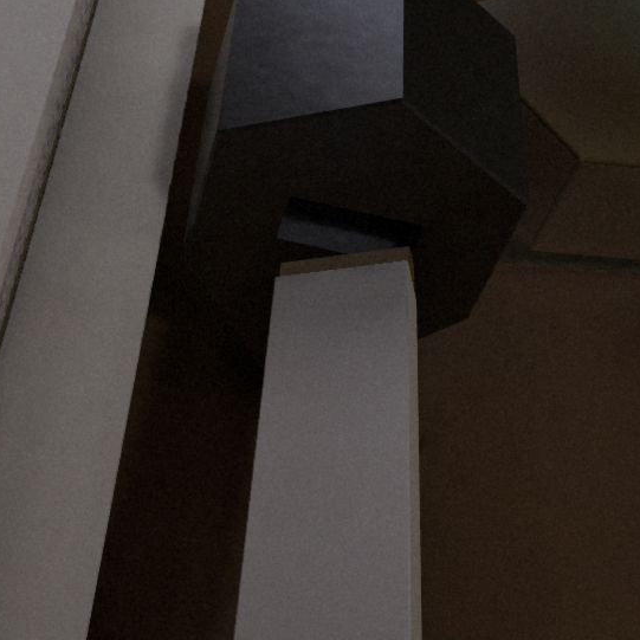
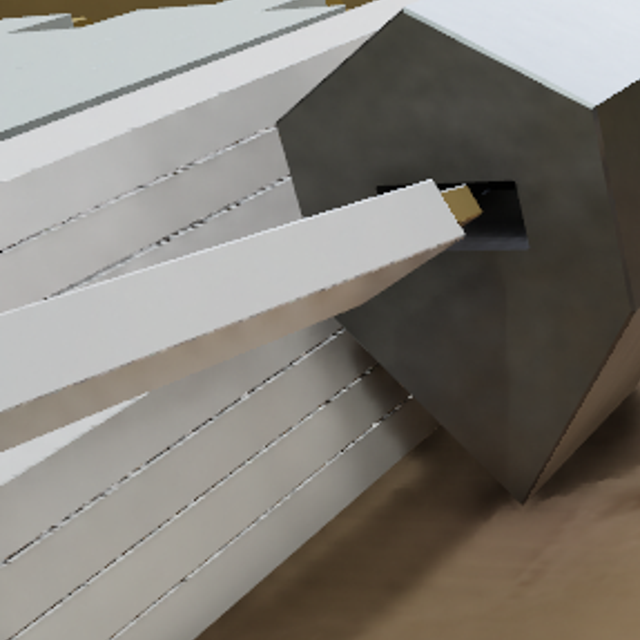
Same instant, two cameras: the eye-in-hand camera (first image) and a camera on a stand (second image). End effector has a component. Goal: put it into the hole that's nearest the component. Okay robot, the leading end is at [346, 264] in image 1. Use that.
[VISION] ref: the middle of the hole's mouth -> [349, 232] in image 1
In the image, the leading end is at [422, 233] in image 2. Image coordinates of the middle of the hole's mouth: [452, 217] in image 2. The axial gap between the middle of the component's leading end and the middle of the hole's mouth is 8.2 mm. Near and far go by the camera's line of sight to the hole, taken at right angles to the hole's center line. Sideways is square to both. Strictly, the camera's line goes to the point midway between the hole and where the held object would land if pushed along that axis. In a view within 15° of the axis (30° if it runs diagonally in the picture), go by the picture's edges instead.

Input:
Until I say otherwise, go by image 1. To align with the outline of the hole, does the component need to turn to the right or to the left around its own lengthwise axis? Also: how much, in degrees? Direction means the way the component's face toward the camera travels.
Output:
Right, 26.9°
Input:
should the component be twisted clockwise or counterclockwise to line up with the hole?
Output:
clockwise
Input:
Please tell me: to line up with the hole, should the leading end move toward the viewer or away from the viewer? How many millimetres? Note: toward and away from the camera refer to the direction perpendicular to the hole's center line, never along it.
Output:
Away, 0.3 mm
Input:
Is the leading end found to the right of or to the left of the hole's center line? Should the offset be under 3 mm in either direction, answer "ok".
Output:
ok
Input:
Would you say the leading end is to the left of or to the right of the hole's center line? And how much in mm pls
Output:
Left, 0.2 mm
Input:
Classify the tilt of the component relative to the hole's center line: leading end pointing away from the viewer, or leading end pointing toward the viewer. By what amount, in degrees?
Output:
Away, 7.8°
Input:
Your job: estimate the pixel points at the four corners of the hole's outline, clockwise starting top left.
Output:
[290, 196], [424, 226], [406, 266], [275, 237]
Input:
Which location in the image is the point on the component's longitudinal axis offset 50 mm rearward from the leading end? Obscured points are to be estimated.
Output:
[336, 484]
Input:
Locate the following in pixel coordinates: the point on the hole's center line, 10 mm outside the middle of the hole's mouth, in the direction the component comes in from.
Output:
[347, 273]
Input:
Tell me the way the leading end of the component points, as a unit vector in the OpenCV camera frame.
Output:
[0.09, -0.58, 0.81]
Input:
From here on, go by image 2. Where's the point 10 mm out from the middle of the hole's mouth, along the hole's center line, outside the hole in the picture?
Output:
[417, 239]
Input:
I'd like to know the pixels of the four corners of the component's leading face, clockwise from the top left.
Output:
[362, 254], [466, 183], [484, 212], [379, 281]
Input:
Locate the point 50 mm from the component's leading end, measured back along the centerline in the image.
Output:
[176, 323]
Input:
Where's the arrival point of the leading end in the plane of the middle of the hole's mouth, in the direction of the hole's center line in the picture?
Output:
[450, 215]
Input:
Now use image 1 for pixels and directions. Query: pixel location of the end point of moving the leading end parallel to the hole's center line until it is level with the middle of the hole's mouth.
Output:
[348, 230]
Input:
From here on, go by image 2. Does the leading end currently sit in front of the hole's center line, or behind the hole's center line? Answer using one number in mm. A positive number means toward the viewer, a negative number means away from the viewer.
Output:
-0.1
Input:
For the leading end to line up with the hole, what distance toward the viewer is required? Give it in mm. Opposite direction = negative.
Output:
0.1
